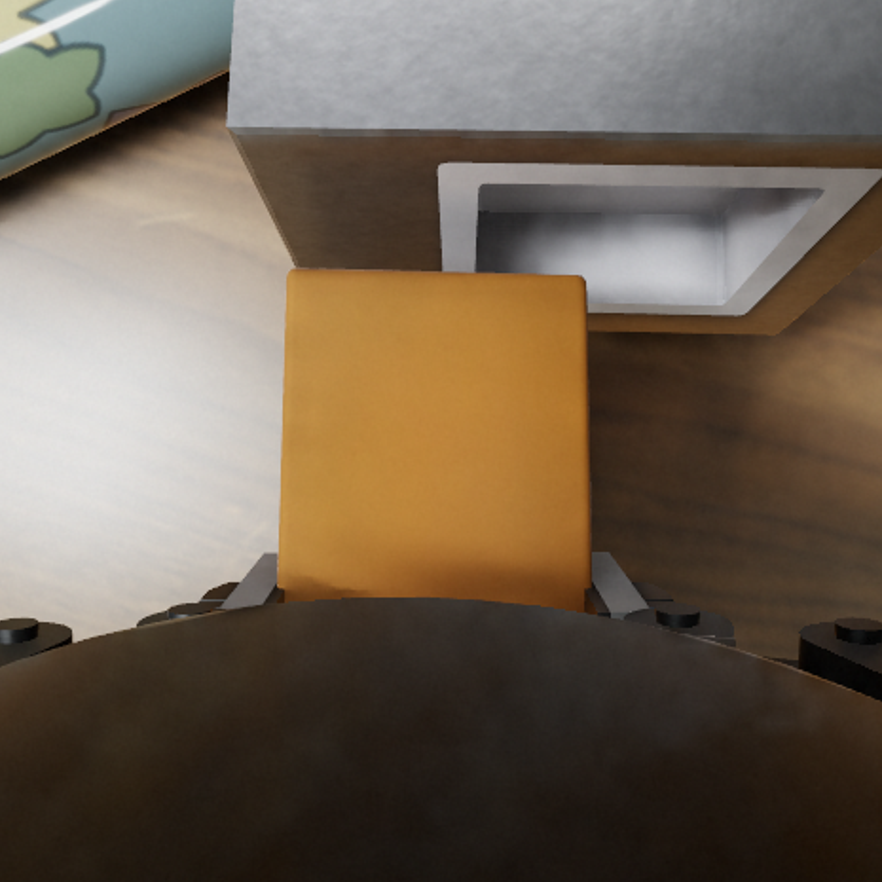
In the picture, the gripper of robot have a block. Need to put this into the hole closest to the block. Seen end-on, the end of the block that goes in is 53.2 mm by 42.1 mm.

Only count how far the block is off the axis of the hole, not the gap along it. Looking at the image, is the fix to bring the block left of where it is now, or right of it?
The fix is to bring it right.
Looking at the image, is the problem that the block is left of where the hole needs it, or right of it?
It's left of it.
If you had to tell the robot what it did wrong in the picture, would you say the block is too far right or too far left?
I'd say it's too far left.
